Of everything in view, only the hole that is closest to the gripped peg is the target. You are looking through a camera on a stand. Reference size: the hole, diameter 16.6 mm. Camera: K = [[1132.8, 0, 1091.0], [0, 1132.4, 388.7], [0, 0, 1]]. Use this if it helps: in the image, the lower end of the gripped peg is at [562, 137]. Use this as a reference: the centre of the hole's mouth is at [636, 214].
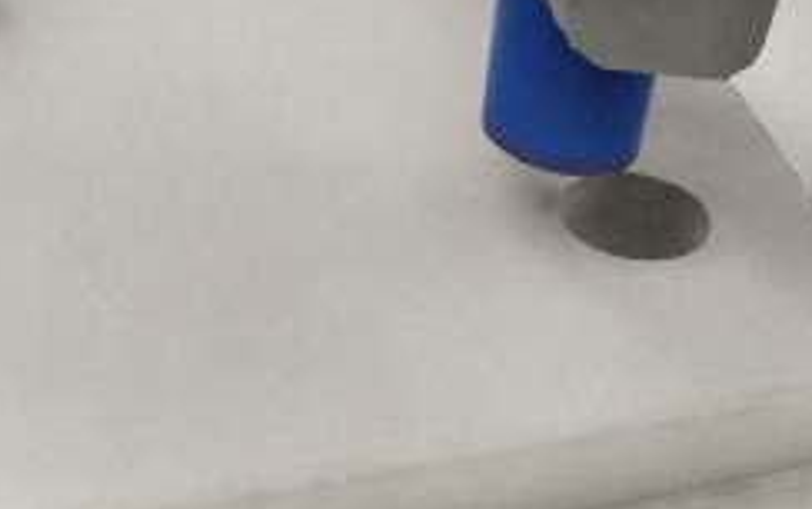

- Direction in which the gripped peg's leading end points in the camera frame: [-0.40, 0.72, 0.56]
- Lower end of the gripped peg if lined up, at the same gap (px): [643, 157]
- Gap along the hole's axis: 8 mm

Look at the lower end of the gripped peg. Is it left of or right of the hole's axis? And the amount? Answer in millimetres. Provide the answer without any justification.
Left, 9 mm

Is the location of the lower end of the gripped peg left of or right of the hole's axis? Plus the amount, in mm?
Left, 9 mm
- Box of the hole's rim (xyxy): [558, 171, 709, 259]

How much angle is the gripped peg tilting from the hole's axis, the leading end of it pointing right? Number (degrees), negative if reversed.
-3.4
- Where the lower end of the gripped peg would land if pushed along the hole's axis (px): [557, 195]
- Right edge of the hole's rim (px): [711, 225]
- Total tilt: 3.7°
